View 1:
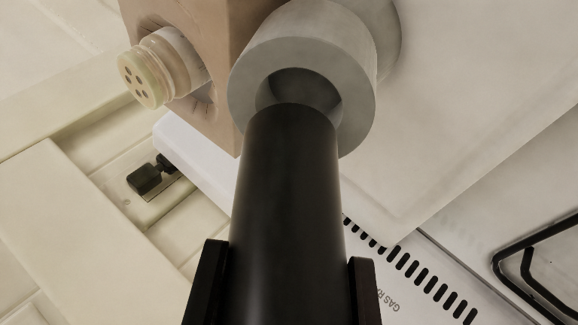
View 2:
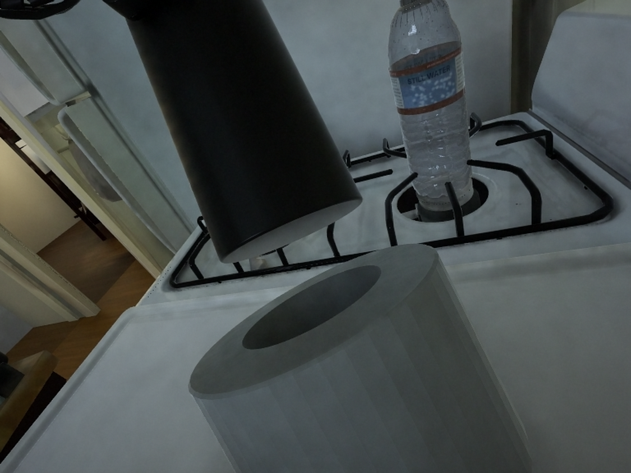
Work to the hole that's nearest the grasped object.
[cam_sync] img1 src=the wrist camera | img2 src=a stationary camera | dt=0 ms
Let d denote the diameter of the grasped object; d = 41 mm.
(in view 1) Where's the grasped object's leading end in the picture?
x=290, y=140
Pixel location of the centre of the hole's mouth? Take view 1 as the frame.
x=298, y=108
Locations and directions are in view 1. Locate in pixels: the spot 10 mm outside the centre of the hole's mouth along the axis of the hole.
x=294, y=120
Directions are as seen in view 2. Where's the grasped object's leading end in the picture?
x=294, y=234
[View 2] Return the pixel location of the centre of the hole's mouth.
x=311, y=301
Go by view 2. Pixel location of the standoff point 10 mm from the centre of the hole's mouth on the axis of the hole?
x=294, y=270
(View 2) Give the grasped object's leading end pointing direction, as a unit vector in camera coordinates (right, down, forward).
[0.41, 0.91, -0.10]
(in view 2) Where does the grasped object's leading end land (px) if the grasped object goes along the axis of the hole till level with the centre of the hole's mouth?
x=326, y=294
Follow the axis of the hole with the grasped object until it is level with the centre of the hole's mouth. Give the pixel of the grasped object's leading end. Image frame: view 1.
x=297, y=117
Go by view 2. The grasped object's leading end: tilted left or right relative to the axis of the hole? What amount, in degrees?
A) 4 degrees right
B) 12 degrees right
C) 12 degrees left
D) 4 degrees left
D
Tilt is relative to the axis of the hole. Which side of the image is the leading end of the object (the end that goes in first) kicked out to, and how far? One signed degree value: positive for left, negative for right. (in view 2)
4°
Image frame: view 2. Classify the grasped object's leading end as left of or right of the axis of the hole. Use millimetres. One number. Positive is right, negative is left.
5
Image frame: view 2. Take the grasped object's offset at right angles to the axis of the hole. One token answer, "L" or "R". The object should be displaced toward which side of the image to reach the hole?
L
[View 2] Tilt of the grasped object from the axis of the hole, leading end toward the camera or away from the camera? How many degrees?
9 degrees toward
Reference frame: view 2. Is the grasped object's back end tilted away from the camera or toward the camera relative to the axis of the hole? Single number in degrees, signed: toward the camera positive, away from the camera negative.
-9
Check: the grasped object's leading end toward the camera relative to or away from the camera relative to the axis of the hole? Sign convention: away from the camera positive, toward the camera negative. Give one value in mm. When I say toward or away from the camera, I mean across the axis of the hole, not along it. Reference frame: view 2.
-1
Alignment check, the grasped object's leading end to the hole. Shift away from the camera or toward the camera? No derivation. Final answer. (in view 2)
Away
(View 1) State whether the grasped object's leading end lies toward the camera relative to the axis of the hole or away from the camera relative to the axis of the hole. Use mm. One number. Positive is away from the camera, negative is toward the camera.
5
